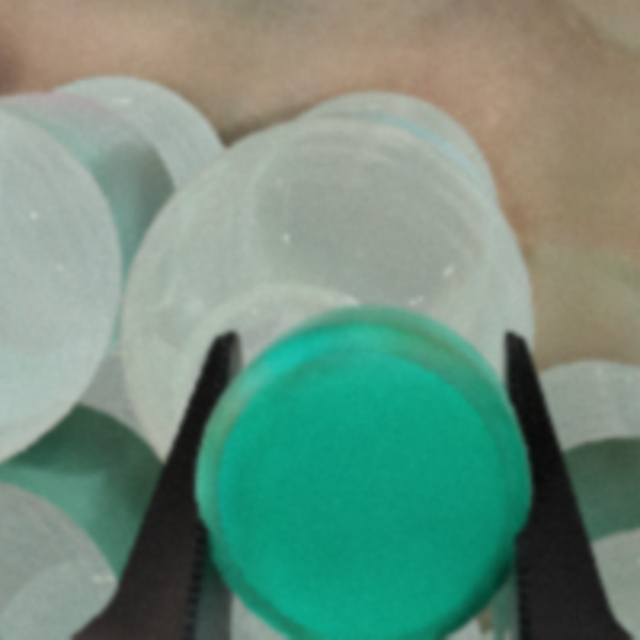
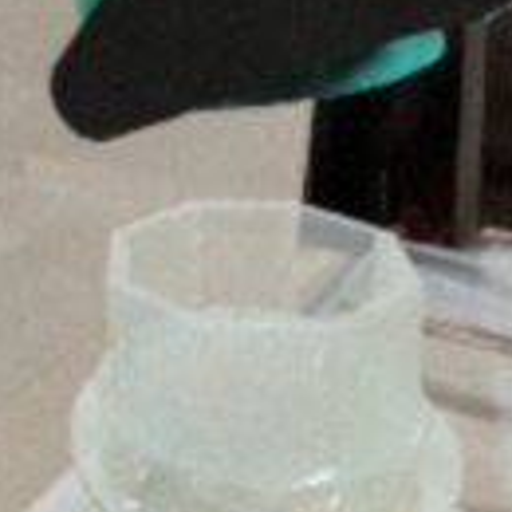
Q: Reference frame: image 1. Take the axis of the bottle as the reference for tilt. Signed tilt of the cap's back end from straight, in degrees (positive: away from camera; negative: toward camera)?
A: -6.3°

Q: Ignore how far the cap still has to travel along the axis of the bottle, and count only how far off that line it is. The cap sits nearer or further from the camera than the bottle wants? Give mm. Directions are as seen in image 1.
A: Nearer, 7.0 mm.

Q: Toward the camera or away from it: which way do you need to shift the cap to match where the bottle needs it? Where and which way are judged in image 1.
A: Away

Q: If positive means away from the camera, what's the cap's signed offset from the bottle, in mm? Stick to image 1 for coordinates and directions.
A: -7.0 mm

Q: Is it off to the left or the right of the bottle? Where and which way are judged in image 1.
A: right

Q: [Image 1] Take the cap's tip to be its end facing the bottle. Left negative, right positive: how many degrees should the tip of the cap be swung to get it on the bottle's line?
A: -1.9°

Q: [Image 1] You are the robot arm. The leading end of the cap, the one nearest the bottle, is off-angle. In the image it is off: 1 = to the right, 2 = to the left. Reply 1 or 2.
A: 1

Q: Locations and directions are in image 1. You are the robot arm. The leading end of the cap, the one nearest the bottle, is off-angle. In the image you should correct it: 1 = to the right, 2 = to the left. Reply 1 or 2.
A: 2
